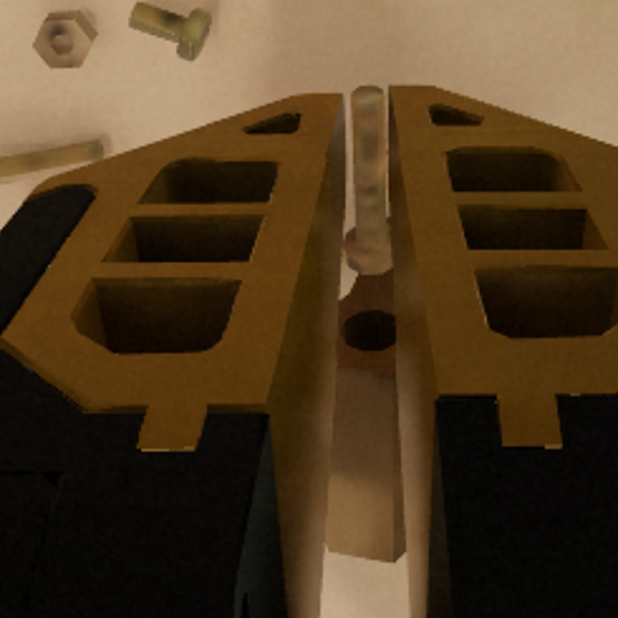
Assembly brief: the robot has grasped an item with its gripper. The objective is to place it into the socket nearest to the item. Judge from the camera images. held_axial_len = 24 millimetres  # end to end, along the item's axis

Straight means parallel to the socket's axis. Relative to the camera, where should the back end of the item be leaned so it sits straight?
Away from the camera
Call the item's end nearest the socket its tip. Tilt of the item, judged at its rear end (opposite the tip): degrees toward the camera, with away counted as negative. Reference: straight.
8°
